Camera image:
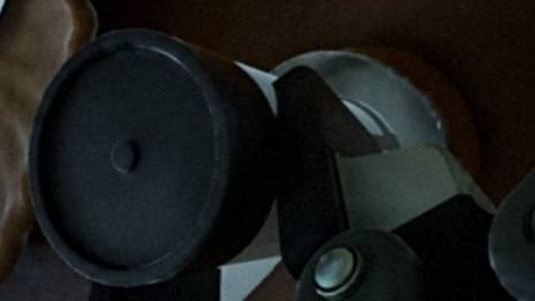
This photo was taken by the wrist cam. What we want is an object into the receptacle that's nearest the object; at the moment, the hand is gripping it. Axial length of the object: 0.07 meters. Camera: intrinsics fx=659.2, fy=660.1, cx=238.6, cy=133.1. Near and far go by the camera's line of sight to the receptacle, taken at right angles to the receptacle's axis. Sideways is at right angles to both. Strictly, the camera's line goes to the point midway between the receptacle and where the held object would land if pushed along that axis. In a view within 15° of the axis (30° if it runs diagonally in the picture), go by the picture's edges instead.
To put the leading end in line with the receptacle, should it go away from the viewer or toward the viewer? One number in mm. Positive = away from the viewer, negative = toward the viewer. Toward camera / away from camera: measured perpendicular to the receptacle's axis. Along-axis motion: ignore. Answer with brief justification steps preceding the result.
Leading end at (329, 173), receptacle at (332, 170)
Gap along the axis ≈ 8.7 mm
Pushed straight in, it lands at (345, 164)
Its miss has a component of 14.0 px toward the viewer
Scale that way ≈ 3.93 px/mm
Offset = 14.0 / 3.93 = 3.6 mm
Answer: 3.6
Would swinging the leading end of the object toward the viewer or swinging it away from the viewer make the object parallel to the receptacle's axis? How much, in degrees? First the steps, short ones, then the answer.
Leading end at (329, 173)
50 mm back along its center line: (205, 162)
If it were straight, that would be at (192, 248)
The difference has a component of 44.1 px toward the viewer
At about 5.16 px/mm, that's 44.1 / 5.16 = 8.5 mm
Its back end leans asin(8.5 / 50) = 10° that way, so its leading end points away from the viewer
Answer: Toward, 10°
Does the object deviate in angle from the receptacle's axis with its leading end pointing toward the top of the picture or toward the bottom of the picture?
Down
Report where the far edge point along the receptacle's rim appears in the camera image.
(250, 214)
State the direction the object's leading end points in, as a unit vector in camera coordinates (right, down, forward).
[0.49, 0.08, 0.87]
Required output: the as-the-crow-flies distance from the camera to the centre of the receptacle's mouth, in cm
15.3 cm
